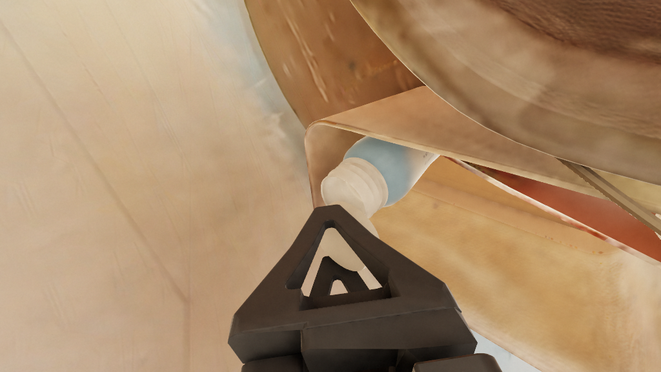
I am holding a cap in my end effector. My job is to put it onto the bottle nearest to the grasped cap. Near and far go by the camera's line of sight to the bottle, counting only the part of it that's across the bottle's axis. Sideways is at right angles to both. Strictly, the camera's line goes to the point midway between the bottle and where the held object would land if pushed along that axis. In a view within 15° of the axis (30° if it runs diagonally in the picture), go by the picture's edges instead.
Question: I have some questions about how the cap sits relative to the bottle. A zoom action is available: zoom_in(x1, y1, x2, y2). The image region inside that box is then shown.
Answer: zoom_in(260, 120, 450, 310)
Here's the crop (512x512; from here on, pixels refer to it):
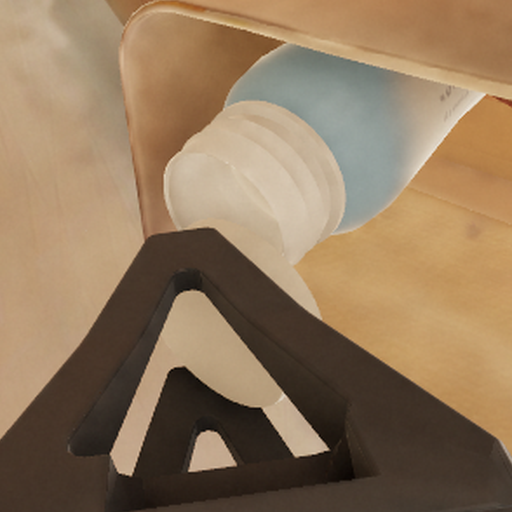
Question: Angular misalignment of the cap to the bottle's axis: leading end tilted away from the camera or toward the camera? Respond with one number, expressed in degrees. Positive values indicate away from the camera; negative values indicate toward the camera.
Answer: -2
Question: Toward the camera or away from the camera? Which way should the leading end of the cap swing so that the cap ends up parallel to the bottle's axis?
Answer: away
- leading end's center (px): (246, 295)
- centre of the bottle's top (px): (220, 219)
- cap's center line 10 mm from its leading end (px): (218, 322)
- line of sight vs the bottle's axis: 54 deg
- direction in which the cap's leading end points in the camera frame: [0.66, -0.49, 0.57]
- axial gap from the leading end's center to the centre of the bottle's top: 2 mm
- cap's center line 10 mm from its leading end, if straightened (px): (219, 322)
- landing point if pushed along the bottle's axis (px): (252, 289)
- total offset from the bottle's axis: 19 mm
